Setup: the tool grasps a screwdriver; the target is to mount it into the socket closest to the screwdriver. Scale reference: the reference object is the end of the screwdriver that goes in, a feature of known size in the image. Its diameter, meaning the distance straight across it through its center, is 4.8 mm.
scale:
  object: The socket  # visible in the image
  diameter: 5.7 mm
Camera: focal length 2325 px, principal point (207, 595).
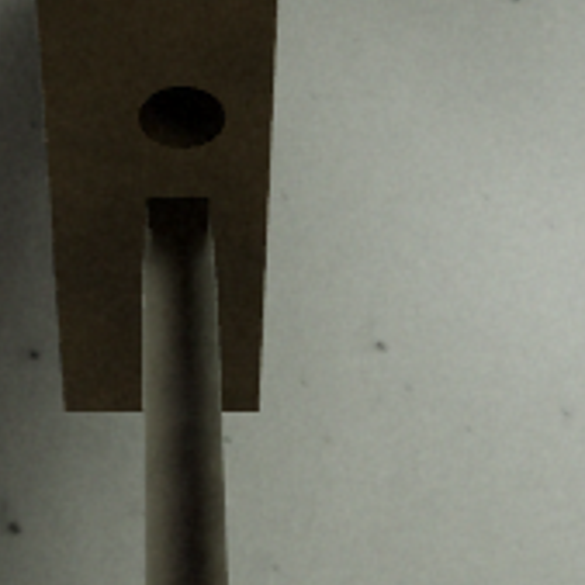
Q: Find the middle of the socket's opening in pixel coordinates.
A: (182, 118)
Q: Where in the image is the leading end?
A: (177, 200)
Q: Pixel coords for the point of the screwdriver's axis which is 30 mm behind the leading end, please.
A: (185, 541)
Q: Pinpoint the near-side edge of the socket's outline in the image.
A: (182, 86)
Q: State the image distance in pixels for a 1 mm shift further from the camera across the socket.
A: 11.0
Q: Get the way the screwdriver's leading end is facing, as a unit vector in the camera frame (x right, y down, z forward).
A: [-0.02, -0.77, 0.64]
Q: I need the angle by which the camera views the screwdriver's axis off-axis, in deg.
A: 41°
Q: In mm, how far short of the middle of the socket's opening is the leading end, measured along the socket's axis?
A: 2 mm
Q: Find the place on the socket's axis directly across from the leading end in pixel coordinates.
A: (182, 144)
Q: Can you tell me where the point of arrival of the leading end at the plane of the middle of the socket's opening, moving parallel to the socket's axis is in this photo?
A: (177, 174)
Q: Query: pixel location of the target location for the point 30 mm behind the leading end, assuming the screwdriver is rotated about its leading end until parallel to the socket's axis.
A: (177, 579)
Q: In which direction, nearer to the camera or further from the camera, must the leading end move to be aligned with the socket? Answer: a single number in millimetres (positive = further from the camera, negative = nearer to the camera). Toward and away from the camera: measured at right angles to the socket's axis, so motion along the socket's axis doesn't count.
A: -5
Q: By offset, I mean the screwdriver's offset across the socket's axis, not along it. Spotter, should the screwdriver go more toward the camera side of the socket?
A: Yes
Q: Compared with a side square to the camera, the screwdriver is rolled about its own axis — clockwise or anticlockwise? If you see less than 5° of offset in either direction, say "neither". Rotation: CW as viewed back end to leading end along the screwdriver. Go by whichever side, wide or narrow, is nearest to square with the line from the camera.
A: neither
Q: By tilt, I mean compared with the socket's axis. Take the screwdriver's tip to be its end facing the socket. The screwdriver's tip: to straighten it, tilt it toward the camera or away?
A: Toward, by 7°.
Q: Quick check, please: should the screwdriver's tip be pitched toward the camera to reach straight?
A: Yes
